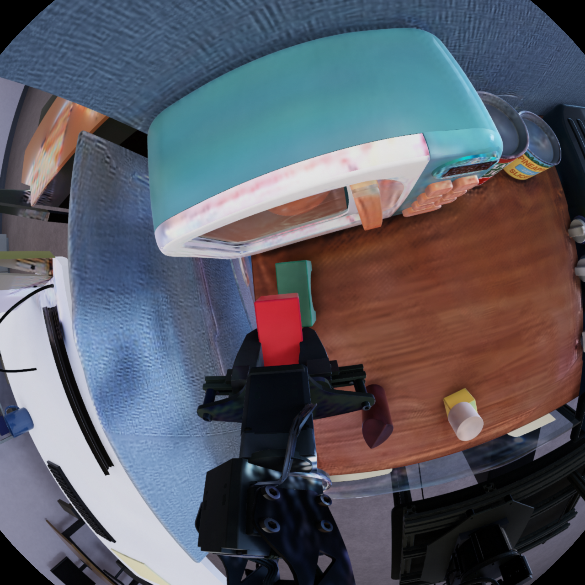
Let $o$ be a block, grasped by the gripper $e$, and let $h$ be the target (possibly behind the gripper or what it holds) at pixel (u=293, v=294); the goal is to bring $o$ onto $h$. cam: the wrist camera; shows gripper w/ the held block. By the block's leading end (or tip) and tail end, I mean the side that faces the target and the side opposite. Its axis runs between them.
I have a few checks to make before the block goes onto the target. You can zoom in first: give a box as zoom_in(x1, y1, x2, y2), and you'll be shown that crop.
zoom_in(210, 220, 390, 400)
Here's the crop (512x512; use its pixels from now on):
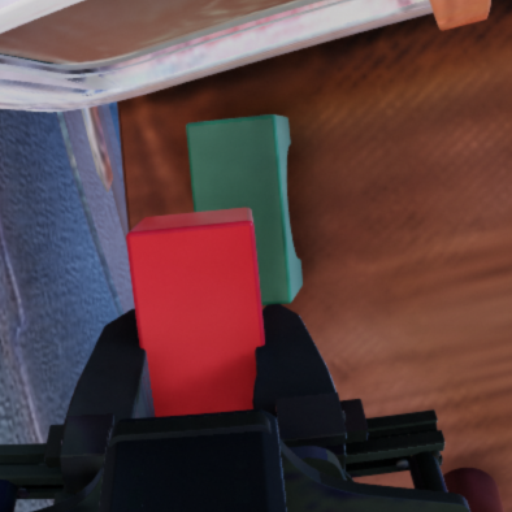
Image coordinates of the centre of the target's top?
[238, 213]
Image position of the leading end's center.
[207, 320]
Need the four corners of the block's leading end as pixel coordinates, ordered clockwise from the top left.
[141, 217], [251, 206], [271, 415], [167, 424]
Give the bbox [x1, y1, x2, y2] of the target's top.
[183, 112, 292, 309]
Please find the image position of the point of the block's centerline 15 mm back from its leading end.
[205, 335]
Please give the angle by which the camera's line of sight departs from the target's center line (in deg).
14 degrees
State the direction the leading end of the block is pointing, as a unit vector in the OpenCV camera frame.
[0.00, -0.11, 0.99]
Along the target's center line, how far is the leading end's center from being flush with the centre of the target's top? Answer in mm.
Hard to tell when looking along the axis: roughly 22 to 47 mm. A look from the side would settle it.
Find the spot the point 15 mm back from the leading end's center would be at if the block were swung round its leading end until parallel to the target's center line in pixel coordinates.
[192, 333]
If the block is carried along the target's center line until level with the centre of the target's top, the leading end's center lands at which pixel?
[237, 291]
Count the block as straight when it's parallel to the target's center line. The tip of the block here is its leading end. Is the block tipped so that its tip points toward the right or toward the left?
Its tip points toward the left.
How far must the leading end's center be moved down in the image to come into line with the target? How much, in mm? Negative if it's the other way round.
-25.5
